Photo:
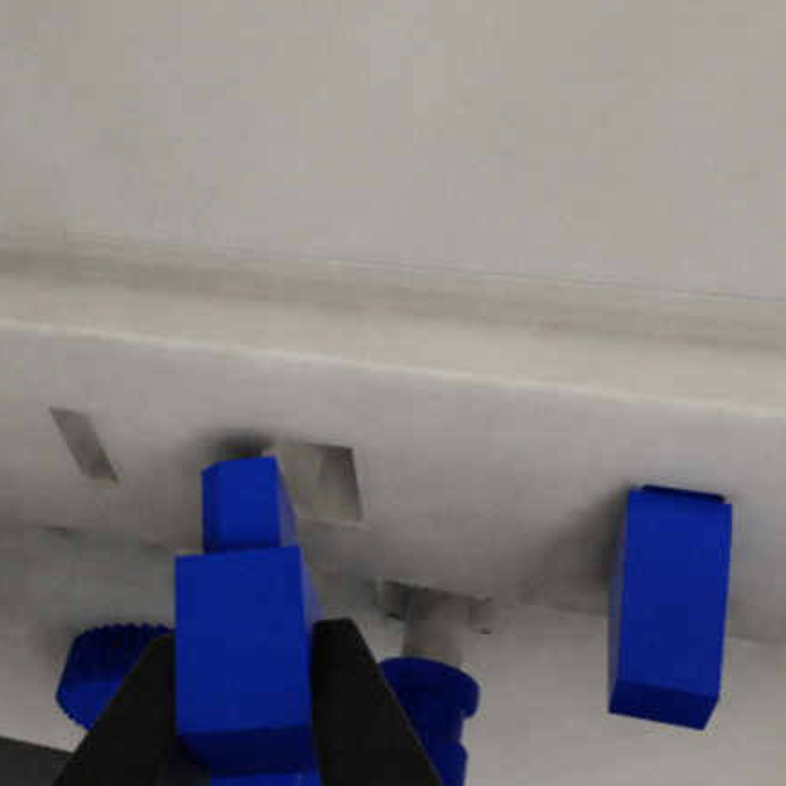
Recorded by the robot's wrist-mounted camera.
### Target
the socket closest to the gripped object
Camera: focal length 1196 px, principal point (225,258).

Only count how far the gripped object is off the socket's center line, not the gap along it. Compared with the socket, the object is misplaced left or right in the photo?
Left

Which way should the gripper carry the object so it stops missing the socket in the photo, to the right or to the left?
It should carry it to the right.

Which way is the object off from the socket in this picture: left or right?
left

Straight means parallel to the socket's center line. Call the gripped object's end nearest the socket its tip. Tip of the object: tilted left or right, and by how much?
Left by 16°

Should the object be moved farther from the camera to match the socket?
Yes

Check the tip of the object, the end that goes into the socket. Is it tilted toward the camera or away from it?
Toward the camera

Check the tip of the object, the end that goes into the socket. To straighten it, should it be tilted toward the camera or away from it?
Away from it
